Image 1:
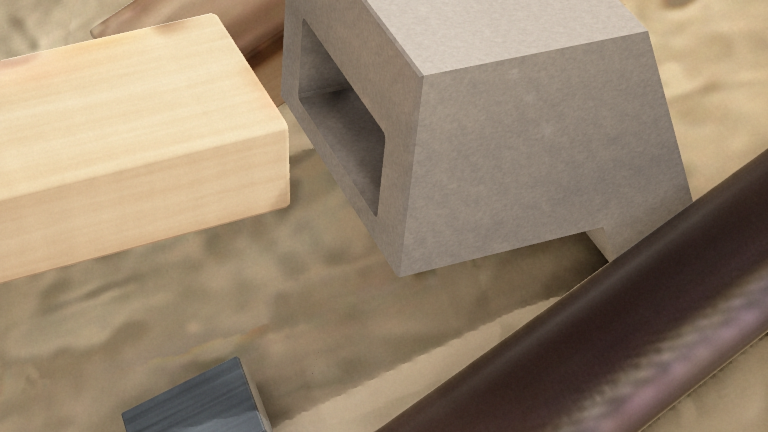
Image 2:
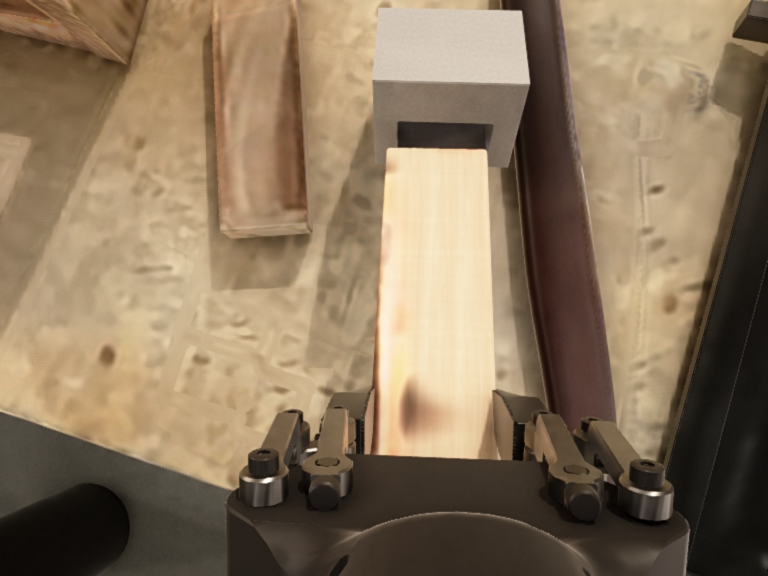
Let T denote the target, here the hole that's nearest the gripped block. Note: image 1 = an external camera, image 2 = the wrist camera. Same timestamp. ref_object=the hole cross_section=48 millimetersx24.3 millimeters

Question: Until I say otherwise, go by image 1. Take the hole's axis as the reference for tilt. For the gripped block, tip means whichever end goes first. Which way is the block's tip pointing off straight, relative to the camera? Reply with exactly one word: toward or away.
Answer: toward
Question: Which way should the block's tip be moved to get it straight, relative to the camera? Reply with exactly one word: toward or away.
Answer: away
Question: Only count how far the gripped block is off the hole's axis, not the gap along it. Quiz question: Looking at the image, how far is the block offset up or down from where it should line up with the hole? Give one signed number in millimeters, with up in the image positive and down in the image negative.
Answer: +6 mm
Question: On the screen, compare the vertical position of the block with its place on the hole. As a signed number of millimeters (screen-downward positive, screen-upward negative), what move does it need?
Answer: +6 mm
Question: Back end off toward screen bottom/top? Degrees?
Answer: Toward screen bottom, 2°
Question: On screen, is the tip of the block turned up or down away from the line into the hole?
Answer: up
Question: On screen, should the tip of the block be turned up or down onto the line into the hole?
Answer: down
